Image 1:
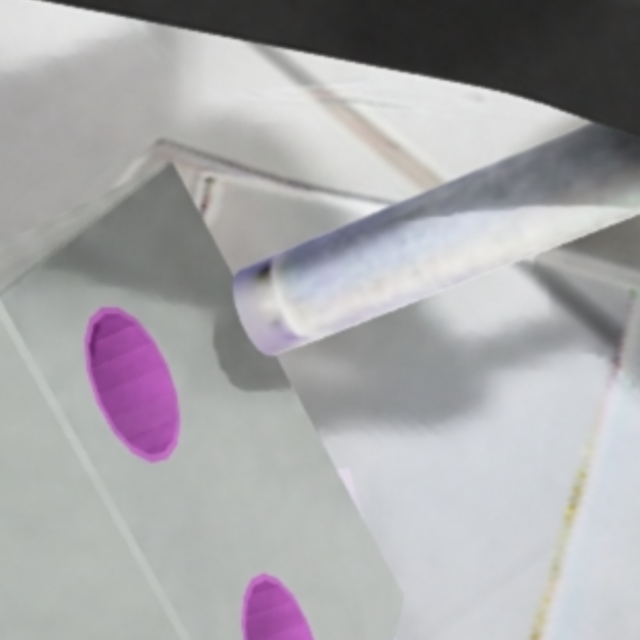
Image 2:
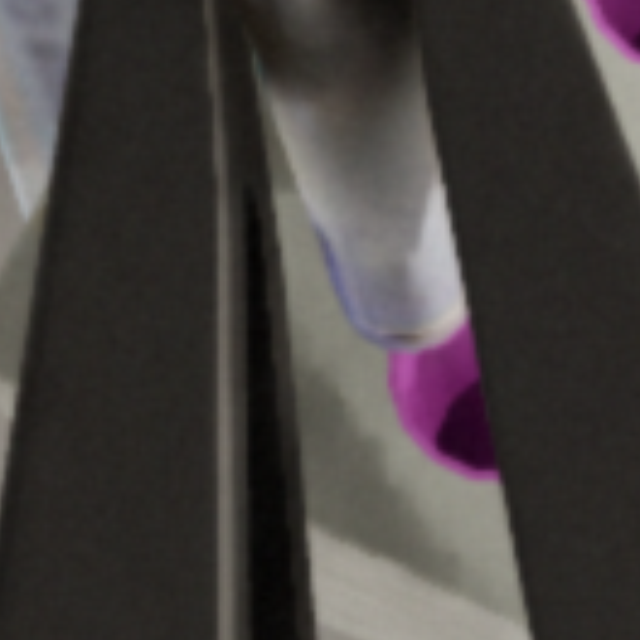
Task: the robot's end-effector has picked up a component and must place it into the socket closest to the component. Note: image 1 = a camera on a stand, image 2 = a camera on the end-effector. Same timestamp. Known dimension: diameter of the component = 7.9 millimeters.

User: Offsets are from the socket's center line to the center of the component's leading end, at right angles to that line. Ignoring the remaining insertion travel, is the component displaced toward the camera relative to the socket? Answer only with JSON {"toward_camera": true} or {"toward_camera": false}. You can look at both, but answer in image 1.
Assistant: {"toward_camera": false}
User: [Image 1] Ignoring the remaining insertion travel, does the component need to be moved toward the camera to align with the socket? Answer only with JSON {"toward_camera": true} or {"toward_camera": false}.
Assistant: {"toward_camera": true}
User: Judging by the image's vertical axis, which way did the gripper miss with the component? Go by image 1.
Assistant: Up
